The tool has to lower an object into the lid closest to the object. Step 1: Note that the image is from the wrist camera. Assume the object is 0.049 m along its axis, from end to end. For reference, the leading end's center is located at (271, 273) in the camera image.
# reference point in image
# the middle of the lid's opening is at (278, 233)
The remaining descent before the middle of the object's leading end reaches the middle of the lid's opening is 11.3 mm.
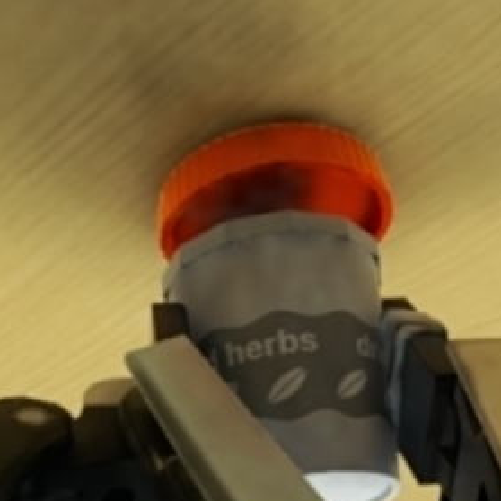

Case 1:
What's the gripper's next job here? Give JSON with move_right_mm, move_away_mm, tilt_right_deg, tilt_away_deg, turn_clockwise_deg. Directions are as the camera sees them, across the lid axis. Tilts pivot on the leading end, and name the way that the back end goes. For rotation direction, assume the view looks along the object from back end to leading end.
{"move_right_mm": 2.8, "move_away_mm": 3.0, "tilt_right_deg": 1, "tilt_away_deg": 0, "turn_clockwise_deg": 0}

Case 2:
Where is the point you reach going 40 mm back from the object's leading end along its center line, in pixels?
(296, 456)

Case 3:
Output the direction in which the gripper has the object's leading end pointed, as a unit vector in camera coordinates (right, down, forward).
[-0.04, -0.79, 0.61]

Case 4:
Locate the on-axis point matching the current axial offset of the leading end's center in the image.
(286, 277)

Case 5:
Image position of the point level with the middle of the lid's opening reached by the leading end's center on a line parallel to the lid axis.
(264, 228)
